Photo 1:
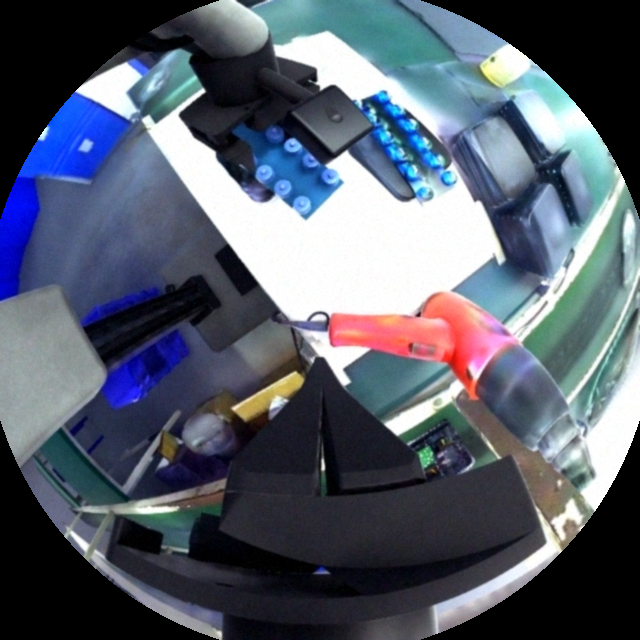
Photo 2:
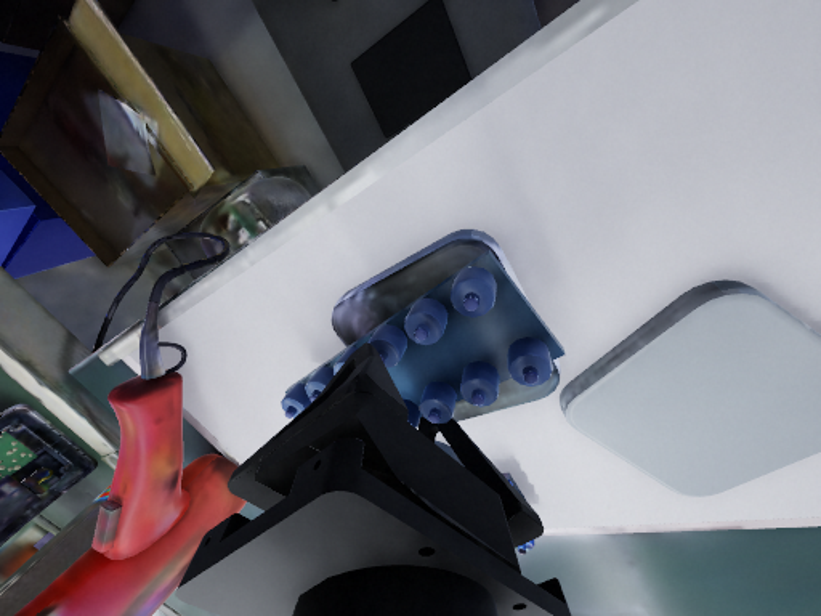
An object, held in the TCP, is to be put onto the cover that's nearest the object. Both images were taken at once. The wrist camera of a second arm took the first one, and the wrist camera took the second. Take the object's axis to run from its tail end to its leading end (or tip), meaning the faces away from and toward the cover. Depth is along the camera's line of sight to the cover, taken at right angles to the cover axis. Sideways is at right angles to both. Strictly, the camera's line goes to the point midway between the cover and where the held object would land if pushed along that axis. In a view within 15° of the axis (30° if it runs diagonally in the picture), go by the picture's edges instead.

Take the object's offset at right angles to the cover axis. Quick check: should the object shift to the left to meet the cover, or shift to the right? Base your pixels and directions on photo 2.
It should shift to the right.
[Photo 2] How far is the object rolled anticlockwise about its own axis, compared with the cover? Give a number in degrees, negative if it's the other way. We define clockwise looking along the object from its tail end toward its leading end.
8
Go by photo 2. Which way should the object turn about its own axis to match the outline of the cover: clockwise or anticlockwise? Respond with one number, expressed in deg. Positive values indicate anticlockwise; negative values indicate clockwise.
-8
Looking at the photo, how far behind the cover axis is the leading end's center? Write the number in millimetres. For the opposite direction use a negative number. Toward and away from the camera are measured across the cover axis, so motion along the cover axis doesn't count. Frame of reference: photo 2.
10.2
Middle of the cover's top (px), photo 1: [269, 149]
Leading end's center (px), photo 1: [272, 157]
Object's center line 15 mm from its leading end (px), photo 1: [269, 152]
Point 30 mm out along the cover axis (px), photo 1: [264, 138]
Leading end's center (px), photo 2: [401, 370]
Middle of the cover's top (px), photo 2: [439, 351]
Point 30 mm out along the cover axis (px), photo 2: [432, 383]
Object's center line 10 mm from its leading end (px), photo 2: [396, 381]
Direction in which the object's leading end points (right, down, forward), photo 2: [0.26, -0.46, 0.85]
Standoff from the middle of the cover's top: 16.4 mm
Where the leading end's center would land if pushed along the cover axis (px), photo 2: [407, 354]
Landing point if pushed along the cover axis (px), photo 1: [274, 162]
